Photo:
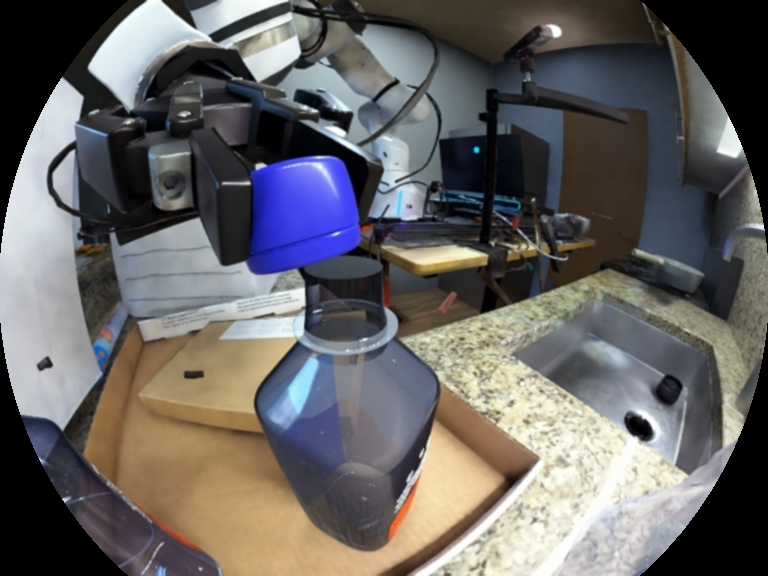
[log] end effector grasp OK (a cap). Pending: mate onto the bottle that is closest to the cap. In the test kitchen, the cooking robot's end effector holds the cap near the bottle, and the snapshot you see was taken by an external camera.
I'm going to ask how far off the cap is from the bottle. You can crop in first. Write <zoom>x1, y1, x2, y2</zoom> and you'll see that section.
<zoom>180, 130, 430, 380</zoom>
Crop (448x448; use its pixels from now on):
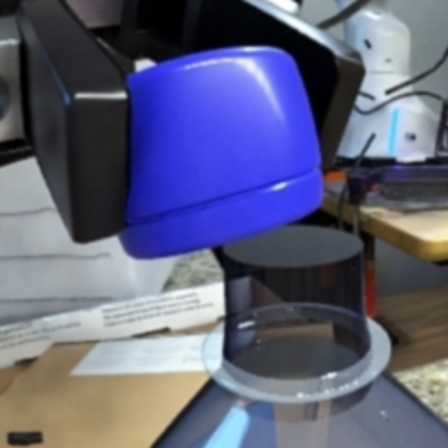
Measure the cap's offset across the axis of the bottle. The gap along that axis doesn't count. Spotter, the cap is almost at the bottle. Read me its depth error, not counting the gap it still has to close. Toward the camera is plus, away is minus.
+7.6 mm
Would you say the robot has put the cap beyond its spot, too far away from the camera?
No
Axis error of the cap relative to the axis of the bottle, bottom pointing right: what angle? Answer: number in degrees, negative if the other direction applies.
12
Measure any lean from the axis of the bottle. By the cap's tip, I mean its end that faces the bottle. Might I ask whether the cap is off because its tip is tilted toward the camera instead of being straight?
Yes
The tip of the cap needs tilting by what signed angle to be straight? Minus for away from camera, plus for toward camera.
-5°
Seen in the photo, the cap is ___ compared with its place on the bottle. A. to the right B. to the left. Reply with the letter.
B
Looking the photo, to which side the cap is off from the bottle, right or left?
Left
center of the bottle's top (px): [293, 242]
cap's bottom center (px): [224, 225]
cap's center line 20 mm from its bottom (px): [191, 87]
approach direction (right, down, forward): [-0.03, 0.93, 0.37]
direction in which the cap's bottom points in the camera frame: [0.19, 0.93, 0.33]
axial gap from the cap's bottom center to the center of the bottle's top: 5.3 mm
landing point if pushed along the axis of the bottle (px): [226, 261]
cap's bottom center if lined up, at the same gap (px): [292, 210]
